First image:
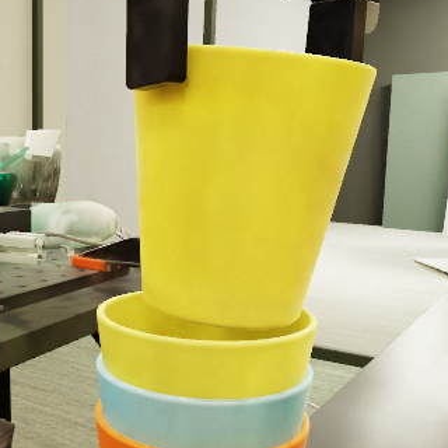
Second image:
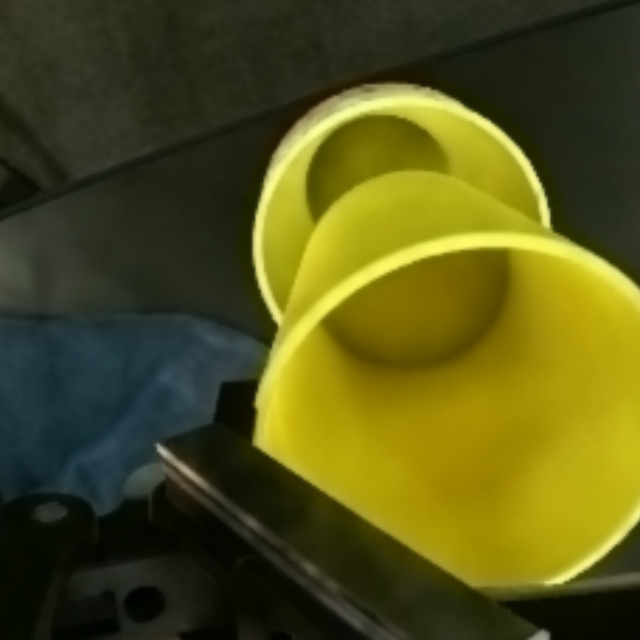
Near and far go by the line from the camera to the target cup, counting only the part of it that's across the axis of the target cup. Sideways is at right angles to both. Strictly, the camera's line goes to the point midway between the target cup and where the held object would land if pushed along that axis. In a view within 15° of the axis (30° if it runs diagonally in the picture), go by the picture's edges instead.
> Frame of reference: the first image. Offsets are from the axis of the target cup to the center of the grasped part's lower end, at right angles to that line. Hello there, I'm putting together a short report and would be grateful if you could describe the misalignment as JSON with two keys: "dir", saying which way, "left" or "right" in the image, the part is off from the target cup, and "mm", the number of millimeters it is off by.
{"dir": "right", "mm": 4.9}

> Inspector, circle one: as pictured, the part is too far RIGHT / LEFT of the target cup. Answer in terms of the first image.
Right

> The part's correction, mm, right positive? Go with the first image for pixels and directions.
-4.9 mm

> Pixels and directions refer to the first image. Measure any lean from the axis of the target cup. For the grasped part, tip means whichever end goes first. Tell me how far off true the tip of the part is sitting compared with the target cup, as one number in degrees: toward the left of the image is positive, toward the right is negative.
4.1°

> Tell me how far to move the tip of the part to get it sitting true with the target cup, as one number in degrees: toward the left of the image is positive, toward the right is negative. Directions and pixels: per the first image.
-4.1°

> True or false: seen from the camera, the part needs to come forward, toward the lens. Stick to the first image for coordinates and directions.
False

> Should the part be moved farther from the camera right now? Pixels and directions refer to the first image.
Yes

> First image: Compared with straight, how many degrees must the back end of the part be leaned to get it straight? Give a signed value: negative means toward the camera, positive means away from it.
+2.0°
